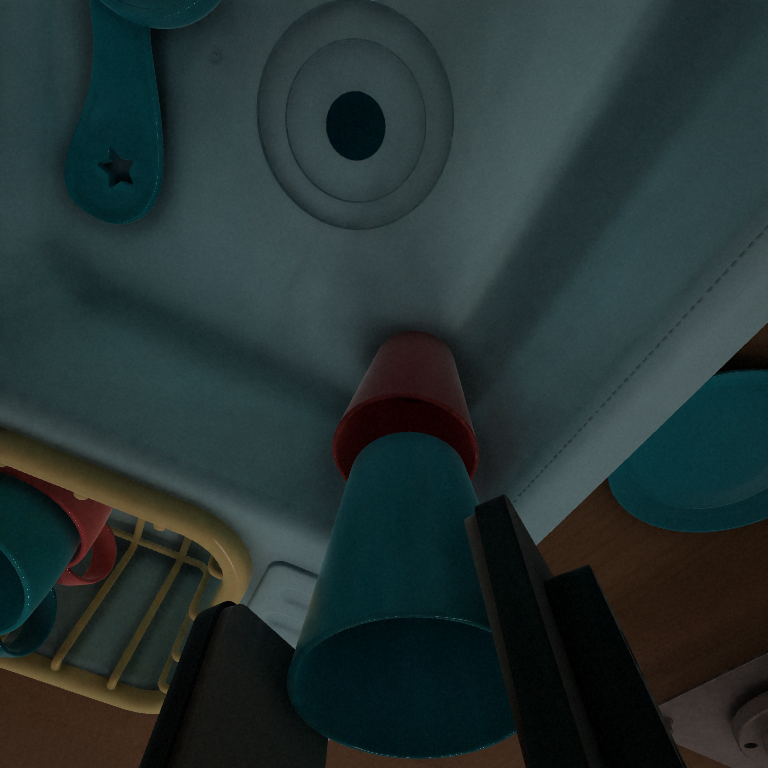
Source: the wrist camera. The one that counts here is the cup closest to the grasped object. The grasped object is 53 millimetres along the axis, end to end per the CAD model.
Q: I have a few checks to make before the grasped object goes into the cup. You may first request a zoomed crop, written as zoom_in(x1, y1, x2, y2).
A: zoom_in(230, 260, 700, 730)
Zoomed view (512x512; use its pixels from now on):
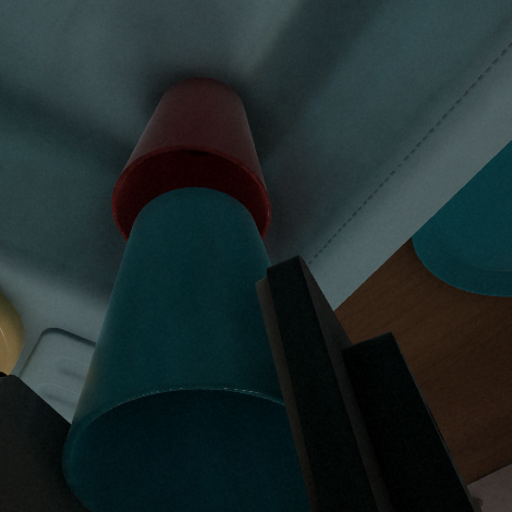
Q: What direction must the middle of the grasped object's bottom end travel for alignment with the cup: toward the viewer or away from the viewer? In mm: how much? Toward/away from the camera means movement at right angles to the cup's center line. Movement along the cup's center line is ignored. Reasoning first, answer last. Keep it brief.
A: Leading end at (194, 239), cup at (189, 213)
Gap along the axis ≈ 9.2 mm
Pushed straight in, it lands at (196, 215)
Its miss has a component of 0.4 px away from the viewer
Scale that way ≈ 2.98 px/mm
Offset = 0.4 / 2.98 = 0.1 mm
Final answer: toward, 0.1 mm
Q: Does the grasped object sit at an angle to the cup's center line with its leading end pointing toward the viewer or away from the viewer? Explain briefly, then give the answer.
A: If it were straight, the grasped object would be seen about 43° from end-on
It's seen about 40° from end-on
Its rear end leans 43 - 40 = 3° toward the viewer, so its leading end points away from the viewer
Final answer: away
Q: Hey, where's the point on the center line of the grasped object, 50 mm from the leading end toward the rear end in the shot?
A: (200, 451)
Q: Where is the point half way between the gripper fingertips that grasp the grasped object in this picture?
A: (171, 370)
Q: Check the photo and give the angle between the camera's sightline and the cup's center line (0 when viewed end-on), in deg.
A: 40°
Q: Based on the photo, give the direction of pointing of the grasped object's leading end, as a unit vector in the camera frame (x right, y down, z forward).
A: [0.03, -0.47, 0.88]
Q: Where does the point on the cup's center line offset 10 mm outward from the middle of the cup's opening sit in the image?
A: (186, 240)
